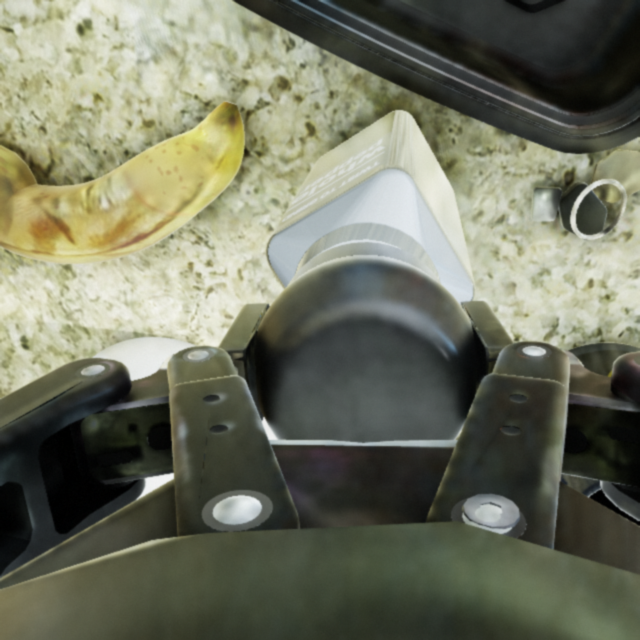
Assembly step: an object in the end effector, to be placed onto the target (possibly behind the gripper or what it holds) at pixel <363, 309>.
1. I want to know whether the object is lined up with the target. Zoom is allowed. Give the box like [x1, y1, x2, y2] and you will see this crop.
[200, 130, 550, 480]
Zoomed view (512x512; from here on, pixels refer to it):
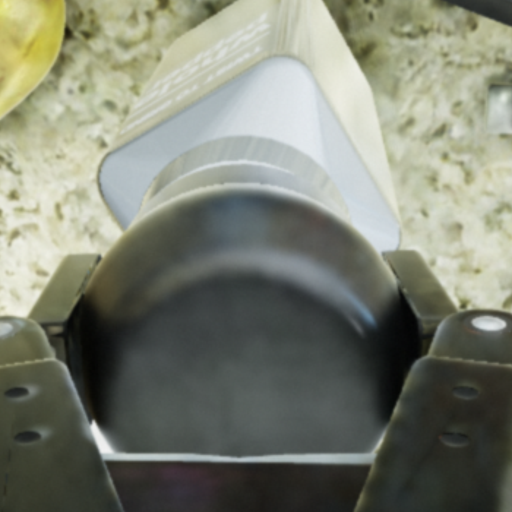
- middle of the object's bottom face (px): (240, 284)
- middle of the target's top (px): (239, 262)
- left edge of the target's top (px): (131, 246)
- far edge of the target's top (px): (225, 354)
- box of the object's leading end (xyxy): [116, 163, 367, 394]
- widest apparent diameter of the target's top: 219 px
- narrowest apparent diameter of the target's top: 194 px
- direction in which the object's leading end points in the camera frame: [0.06, -0.38, 0.92]
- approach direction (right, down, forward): [0.13, -0.46, 0.88]
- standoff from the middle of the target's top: 5.7 mm
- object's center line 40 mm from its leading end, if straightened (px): (221, 411)
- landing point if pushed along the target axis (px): (242, 271)
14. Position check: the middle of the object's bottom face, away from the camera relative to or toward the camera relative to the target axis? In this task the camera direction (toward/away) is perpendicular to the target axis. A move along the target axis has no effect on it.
away
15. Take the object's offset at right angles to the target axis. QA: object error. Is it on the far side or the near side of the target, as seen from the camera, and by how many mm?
Far side, 1.7 mm
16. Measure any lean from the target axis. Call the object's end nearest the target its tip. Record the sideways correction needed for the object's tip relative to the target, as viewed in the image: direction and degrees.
Right, 4°
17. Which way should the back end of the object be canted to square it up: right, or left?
It should be canted left.
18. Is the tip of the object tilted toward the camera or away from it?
away
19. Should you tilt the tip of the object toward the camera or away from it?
toward
